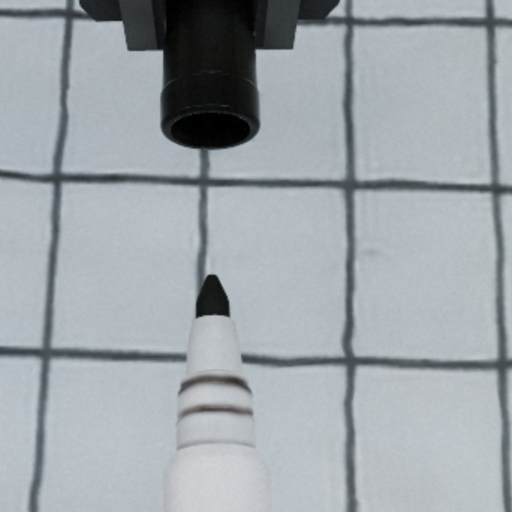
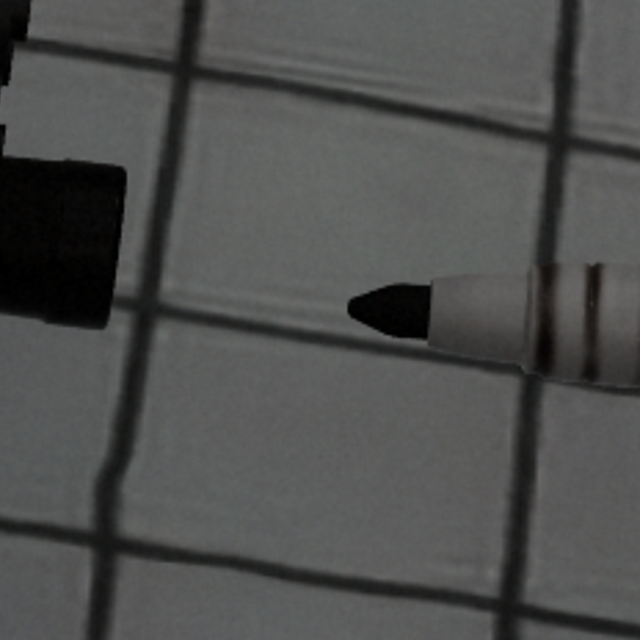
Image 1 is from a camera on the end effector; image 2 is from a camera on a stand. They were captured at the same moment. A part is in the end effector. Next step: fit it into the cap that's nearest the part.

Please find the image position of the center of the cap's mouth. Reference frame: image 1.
(210, 130)
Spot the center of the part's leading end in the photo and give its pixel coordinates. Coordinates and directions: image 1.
(211, 275)
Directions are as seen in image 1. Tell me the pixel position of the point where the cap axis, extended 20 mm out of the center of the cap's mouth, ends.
(212, 247)
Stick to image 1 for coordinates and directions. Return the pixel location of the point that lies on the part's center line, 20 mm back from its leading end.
(214, 396)
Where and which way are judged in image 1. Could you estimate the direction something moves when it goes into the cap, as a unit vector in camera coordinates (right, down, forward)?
[-0.02, -0.95, 0.31]
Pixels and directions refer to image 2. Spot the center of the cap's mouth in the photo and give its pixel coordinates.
(117, 249)
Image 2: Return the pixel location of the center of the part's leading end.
(347, 307)
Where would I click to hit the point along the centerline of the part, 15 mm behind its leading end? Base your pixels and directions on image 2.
(500, 317)
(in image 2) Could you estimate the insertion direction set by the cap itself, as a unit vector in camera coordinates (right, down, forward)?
[-0.99, -0.12, -0.09]
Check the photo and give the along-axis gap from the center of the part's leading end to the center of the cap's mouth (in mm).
23.1 mm
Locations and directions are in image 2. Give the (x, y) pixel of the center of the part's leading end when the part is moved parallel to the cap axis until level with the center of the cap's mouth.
(113, 278)
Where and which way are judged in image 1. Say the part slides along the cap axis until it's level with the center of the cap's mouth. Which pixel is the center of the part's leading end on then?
(210, 141)
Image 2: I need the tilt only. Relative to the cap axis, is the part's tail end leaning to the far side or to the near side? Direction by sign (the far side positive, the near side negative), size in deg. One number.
-3
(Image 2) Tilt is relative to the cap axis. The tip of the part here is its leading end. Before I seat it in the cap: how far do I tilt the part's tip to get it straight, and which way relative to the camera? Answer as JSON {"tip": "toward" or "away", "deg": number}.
{"tip": "toward", "deg": 3}
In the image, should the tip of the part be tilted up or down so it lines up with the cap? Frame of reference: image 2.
up
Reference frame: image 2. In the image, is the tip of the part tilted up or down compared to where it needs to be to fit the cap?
down
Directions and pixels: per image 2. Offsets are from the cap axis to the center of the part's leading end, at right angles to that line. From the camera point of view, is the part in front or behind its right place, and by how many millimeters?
Behind, 2.8 mm
